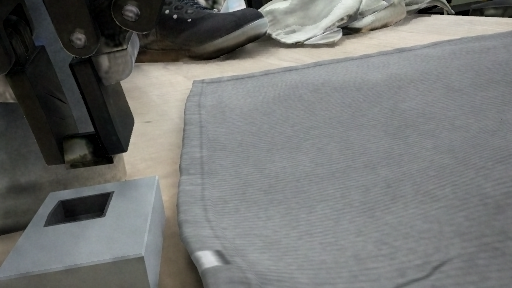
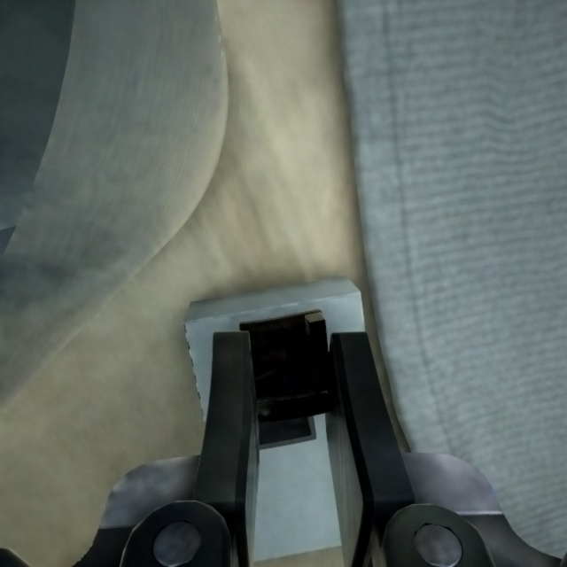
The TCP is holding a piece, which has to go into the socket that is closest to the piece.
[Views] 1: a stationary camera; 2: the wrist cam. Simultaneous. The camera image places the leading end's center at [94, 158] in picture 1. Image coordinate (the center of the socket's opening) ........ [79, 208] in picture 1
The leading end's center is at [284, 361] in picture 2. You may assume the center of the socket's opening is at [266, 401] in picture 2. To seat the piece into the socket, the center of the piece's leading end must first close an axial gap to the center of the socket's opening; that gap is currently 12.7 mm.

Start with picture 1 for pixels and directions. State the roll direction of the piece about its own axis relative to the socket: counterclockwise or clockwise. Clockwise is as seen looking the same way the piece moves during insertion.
clockwise
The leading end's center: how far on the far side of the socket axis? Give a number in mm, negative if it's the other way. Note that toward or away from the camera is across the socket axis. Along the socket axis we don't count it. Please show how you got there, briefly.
Picture 1: leading end at [94, 158], socket at [79, 208]
Picture 2: leading end at [284, 361], socket at [266, 401]
Let g be the gap along the axis, d the offset away from picture 1's camera, and s the offset to the right in picture 1
s ≈ 8.8 mm
In picture 1 it looks 16.3 mm out along the axis: 0.94 g + 0.33 d - 0.01 s = 16.3
In picture 2 it looks -7.7 mm out along the axis: 0.45 g - 0.85 d - 0.27 s = -7.7
Solving: g = 12.8 mm, d = 13.1 mm
So: 13.1
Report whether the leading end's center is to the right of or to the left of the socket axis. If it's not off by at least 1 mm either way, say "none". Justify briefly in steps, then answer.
Leading end at [94, 158], socket at [79, 208]
Gap along the axis ≈ 12.7 mm
Pushed straight in, it lands at [101, 190]
Its miss has a component of 25.5 px right
Scale that way ≈ 2.91 px/mm
Offset = 25.5 / 2.91 = 8.8 mm
So: right
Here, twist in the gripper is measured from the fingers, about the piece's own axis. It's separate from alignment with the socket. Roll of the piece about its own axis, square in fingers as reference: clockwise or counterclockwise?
counterclockwise
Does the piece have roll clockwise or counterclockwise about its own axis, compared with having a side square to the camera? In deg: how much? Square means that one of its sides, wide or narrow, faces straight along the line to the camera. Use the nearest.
clockwise, 14°
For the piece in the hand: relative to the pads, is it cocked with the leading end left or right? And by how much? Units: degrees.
left, 4°
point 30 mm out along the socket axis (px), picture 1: [59, 125]
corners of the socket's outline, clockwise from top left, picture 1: [59, 201], [111, 192], [102, 216], [44, 225]
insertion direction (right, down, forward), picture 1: [0.13, 0.95, 0.28]
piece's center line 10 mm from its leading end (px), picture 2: [289, 381]
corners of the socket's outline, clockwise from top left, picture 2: [219, 366], [298, 352], [311, 435], [236, 449]
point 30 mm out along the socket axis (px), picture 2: [274, 478]
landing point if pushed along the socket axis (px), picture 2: [279, 340]
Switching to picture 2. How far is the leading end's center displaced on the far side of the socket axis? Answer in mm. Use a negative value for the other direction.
-14.9
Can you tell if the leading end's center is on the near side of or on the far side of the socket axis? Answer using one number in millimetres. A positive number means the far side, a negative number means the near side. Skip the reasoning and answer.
-14.9
